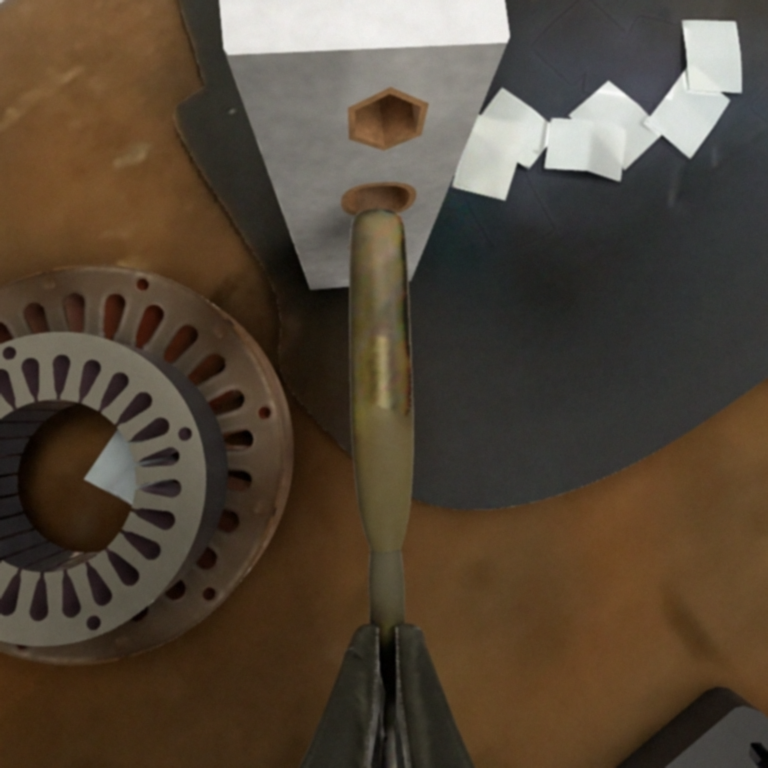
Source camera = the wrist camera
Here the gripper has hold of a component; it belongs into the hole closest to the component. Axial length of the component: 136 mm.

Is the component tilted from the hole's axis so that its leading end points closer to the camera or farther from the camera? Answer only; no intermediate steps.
Closer
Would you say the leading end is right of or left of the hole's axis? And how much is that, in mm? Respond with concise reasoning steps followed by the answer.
Leading end at (377, 215), hole at (378, 200)
Gap along the axis ≈ 4.1 mm
Pushed straight in, it lands at (375, 197)
Its miss has a component of 3.1 px left
Scale that way ≈ 4.51 px/mm
Offset = 3.1 / 4.51 = 0.7 mm
Answer: 0.7 mm left
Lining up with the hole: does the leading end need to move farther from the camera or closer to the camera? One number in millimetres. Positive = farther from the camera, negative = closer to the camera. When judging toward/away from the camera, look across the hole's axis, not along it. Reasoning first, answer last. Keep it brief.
Leading end at (377, 215), hole at (378, 200)
Gap along the axis ≈ 4.1 mm
Pushed straight in, it lands at (375, 197)
Its miss has a component of 3.9 px closer to the camera
Scale that way ≈ 2.32 px/mm
Offset = 3.9 / 2.32 = 1.7 mm
Answer: 1.7
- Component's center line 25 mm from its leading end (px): (379, 328)
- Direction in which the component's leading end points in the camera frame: [-0.02, -1.00, 0.02]
